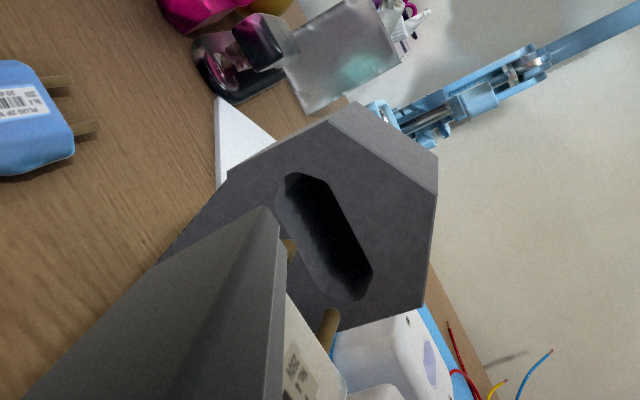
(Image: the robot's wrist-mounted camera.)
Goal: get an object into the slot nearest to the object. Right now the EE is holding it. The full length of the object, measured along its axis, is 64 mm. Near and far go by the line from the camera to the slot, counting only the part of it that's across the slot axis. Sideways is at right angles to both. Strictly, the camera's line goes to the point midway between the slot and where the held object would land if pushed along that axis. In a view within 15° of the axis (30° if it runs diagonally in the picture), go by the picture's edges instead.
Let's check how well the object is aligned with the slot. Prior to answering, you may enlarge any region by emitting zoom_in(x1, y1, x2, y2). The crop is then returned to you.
zoom_in(140, 90, 450, 400)
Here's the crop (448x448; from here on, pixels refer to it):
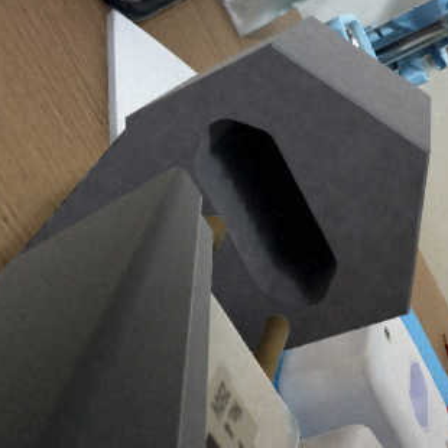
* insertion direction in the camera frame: [0.25, -0.33, 0.91]

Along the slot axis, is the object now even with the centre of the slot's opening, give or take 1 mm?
no
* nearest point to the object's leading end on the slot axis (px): [236, 265]

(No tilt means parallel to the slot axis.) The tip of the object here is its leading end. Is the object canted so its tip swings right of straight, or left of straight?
Left

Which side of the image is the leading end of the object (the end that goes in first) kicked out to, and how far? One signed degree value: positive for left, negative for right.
3°
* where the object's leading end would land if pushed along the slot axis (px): [276, 221]
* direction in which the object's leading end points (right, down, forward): [0.25, -0.42, 0.87]
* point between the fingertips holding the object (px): [218, 403]
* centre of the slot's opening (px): [265, 216]
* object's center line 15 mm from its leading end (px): [219, 337]
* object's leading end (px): [248, 272]

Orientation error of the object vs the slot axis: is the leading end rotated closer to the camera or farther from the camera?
closer
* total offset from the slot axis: 2.2 mm
